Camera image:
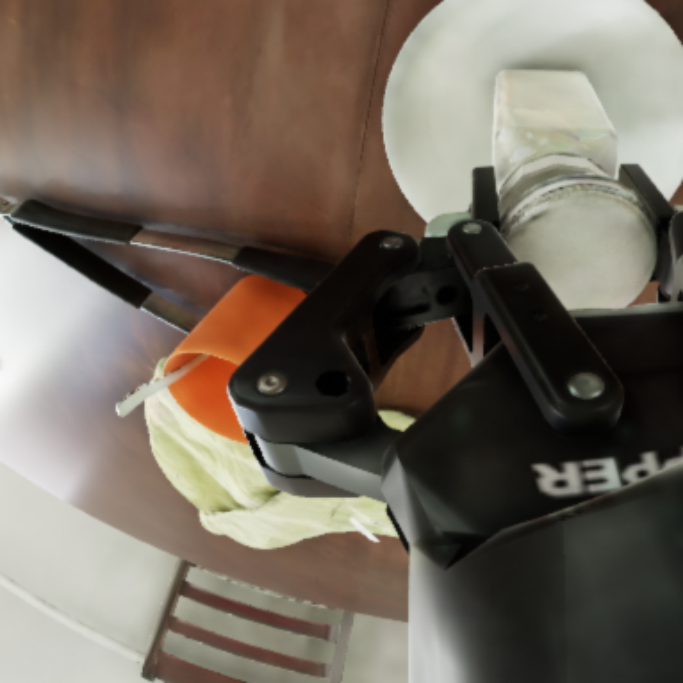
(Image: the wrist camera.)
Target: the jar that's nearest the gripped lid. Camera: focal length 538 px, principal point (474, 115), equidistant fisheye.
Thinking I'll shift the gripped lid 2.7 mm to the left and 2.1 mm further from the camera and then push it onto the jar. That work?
No. Swing the gripped lid's rear end 3° to the left, pivoting on its leading end. Then make that move, and push it straight on.
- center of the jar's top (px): (559, 221)
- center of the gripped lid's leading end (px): (573, 245)
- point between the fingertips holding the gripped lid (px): (554, 189)
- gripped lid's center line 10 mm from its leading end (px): (579, 266)
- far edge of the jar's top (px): (568, 270)
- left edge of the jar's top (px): (497, 232)
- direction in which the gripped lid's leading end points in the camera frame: [0.00, -0.32, 0.95]
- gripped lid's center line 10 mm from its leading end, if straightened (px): (577, 267)
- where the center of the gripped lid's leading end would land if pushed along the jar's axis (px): (567, 213)
